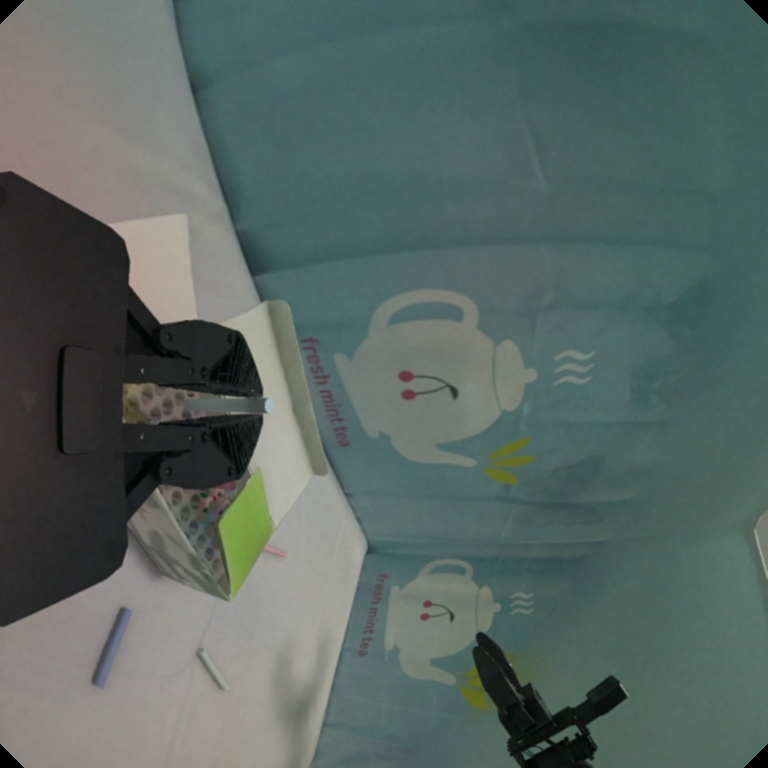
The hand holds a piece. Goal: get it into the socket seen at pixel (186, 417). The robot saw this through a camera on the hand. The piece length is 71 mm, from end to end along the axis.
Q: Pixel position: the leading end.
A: (188, 404)
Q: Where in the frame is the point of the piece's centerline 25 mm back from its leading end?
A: (213, 405)
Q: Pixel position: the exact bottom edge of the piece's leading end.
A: (188, 410)
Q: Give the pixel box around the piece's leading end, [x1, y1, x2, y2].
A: [184, 398, 192, 410]
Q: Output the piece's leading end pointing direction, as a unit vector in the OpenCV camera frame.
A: [-0.94, 0.03, 0.34]
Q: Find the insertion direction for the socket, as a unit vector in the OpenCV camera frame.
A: [-0.97, 0.02, 0.26]
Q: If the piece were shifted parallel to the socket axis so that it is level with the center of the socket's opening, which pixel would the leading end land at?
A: (186, 404)
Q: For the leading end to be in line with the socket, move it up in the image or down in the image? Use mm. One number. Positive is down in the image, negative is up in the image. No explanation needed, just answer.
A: 9
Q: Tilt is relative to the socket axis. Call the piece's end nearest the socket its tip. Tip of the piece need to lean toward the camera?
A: Yes
